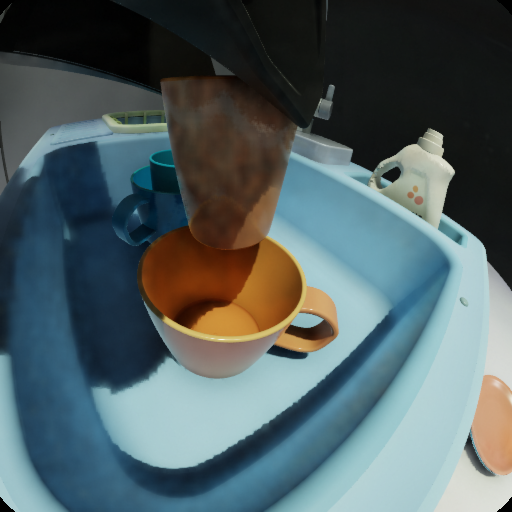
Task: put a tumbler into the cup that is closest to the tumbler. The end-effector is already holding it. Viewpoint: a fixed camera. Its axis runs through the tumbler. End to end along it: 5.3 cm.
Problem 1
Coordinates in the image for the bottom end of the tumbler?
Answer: [230, 225]
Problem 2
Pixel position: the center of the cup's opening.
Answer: [223, 266]
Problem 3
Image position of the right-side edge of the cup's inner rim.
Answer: [301, 276]
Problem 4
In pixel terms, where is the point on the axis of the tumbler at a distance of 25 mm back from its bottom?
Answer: [230, 161]
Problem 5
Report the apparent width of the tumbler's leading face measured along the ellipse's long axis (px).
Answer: 81
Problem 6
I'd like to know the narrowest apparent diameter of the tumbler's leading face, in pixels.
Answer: 47
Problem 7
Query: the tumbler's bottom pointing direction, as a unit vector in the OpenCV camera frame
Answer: [-0.07, 0.74, 0.67]
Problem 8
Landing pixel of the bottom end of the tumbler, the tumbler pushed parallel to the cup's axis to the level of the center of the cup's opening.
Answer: [227, 240]
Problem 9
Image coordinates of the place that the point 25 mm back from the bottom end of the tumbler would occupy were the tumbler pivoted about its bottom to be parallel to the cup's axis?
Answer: [240, 160]
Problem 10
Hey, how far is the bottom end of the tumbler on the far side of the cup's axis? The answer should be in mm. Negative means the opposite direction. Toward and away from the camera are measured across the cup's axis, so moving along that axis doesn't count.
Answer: 16.0
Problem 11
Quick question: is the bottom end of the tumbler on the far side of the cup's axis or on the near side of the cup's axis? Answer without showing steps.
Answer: far side
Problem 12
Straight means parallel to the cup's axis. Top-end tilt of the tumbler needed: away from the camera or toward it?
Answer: The top end needs tilting 5° away from the camera.
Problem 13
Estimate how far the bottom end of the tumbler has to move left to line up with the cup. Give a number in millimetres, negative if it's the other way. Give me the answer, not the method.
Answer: 0.1
